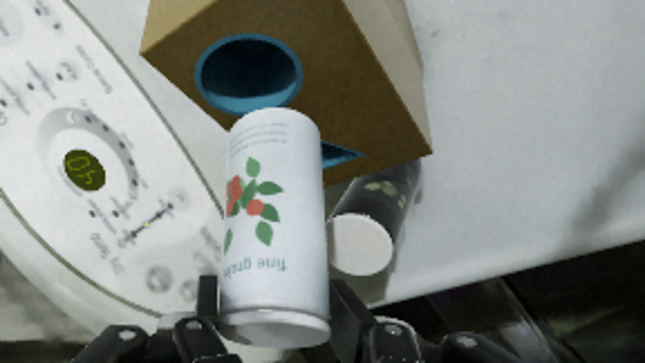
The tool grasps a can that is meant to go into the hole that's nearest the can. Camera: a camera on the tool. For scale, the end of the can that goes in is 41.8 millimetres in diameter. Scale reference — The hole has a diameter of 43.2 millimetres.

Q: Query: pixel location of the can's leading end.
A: (273, 137)

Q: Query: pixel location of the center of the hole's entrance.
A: (248, 79)

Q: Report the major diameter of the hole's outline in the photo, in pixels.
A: 96 px

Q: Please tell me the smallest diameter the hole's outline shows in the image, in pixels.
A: 74 px

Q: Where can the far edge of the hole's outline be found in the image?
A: (247, 113)

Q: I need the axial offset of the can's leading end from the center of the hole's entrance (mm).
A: 21.3 mm

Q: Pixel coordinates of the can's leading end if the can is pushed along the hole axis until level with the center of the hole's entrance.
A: (274, 101)

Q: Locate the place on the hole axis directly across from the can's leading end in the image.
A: (245, 116)

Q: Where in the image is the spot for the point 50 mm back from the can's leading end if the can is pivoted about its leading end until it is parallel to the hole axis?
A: (270, 236)

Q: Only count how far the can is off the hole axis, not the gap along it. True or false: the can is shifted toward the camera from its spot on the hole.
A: False

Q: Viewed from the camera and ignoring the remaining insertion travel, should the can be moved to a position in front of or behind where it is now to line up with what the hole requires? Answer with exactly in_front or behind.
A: in_front

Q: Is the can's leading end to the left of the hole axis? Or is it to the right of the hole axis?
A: right

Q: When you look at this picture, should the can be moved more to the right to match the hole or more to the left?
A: left
